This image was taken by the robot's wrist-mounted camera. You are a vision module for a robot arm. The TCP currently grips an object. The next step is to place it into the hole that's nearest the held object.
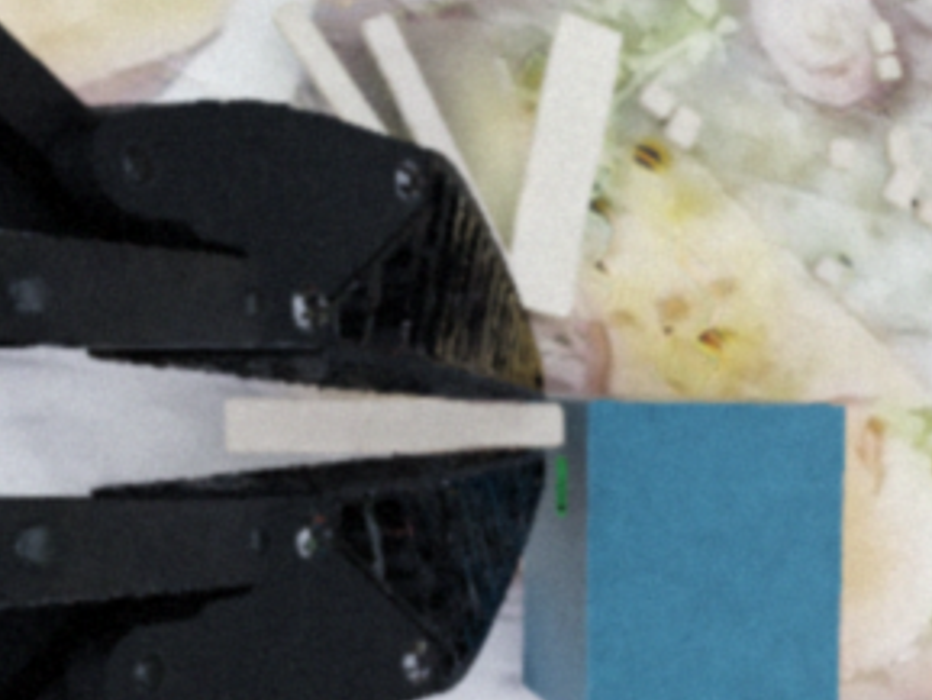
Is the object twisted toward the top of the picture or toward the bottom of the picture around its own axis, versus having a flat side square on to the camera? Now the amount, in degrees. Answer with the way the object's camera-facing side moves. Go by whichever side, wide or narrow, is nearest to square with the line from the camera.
Hard to tell from this view: somewhere between 23° up and 10° down. A closer look or another angle would help.

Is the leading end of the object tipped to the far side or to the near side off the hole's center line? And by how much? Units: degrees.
Near side, 3°

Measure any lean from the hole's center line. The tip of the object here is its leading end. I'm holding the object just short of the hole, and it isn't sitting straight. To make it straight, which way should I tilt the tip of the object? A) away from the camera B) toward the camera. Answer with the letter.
A

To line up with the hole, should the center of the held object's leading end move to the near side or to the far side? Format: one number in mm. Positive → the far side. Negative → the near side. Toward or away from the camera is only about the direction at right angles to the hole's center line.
5

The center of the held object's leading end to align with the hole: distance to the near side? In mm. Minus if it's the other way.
-5

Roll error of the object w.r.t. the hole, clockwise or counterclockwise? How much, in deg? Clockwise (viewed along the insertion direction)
Unclear from this view: somewhere between 1° counterclockwise and 35° counterclockwise. A closer look or another angle would help.
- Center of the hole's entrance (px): (561, 486)
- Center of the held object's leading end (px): (561, 425)
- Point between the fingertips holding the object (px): (517, 425)
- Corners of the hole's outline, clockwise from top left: (557, 461), (565, 463), (565, 512), (557, 509)
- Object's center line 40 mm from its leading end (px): (274, 425)
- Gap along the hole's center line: 1 mm
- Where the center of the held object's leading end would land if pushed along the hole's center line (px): (569, 425)
